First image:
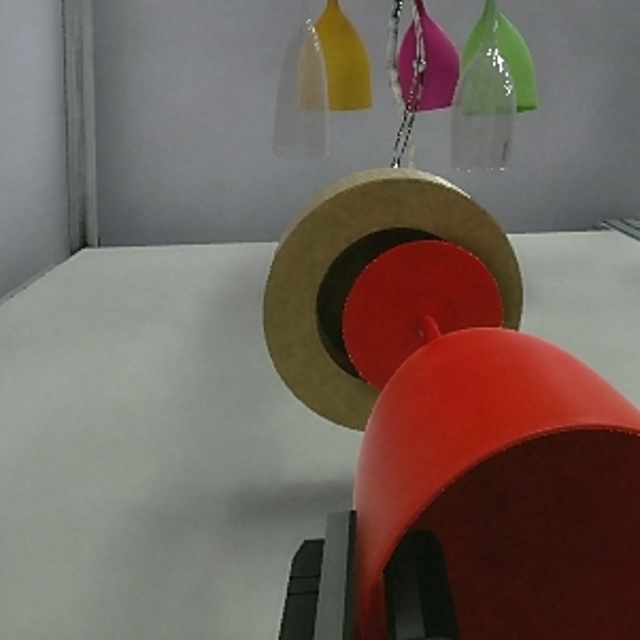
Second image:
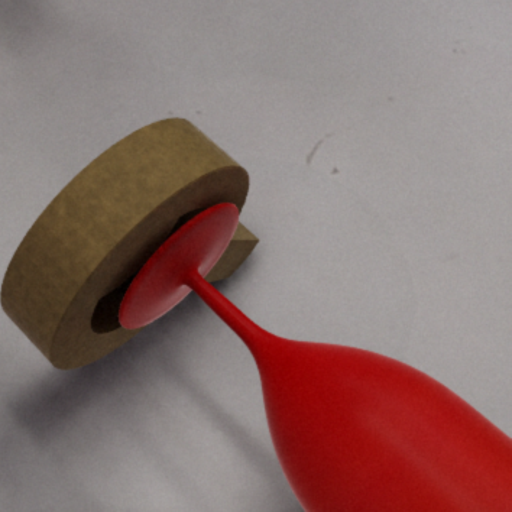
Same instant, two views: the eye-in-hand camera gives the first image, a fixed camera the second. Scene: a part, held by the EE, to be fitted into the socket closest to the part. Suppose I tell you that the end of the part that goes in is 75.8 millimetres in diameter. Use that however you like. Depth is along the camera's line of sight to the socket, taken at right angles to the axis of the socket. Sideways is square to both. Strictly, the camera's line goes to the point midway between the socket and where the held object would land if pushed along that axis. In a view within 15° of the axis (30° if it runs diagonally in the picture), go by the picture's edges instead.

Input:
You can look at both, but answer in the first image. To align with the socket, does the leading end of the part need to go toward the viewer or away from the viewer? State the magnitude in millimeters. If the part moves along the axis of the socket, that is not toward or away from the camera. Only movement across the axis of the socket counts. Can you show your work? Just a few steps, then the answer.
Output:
The first image: leading end at (424, 319), socket at (398, 307)
The second image: leading end at (177, 265), socket at (153, 271)
Let g be the gap along the axis, d the offset away from the first image's camera, and s the offset to the right in the first image
s ≈ 9.3 mm
In the first image it looks 9.2 mm out along the axis: 0.38 g + 0.93 d - 0.04 s = 9.2
In the second image it looks 5.7 mm out along the axis: 0.96 g + 0.29 d - 0.02 s = 5.7
Solving: g = 3.4 mm, d = 8.9 mm
=> toward, 8.9 mm
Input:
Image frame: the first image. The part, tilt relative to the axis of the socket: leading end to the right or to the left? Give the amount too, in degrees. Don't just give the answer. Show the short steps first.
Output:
Leading end at (424, 319)
50 mm back along its center line: (446, 366)
If it were straight, that would be at (445, 369)
The difference has a component of 1.6 px to the right
At about 2.6 px/mm, that's 1.6 / 2.6 = 0.6 mm
Its rear end leans asin(0.6 / 50) = 1° that way, so its leading end points to the left
=> left, 1 degree
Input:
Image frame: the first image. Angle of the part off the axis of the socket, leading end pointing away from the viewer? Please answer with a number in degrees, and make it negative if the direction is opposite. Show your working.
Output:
If it were straight, the part would be seen about 24° from end-on
It's seen about 23° from end-on
Its rear end leans 24 - 23 = 1° toward the viewer, so its leading end points away from the viewer
=> 1
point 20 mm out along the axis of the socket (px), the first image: (403, 324)
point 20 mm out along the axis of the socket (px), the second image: (184, 302)
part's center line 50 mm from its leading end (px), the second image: (257, 340)
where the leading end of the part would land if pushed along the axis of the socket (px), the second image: (172, 260)
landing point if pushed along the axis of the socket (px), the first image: (422, 316)
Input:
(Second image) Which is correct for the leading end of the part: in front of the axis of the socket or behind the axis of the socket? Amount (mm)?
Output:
behind, 8.3 mm
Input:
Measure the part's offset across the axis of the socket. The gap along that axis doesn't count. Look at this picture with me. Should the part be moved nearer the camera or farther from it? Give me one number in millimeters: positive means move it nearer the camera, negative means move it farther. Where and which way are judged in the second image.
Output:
+8.3 mm
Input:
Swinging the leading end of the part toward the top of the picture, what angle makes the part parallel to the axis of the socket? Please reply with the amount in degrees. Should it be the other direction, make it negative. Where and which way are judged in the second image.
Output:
1
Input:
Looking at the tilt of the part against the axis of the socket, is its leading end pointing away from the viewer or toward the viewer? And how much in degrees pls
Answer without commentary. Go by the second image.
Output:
away, 1 degree
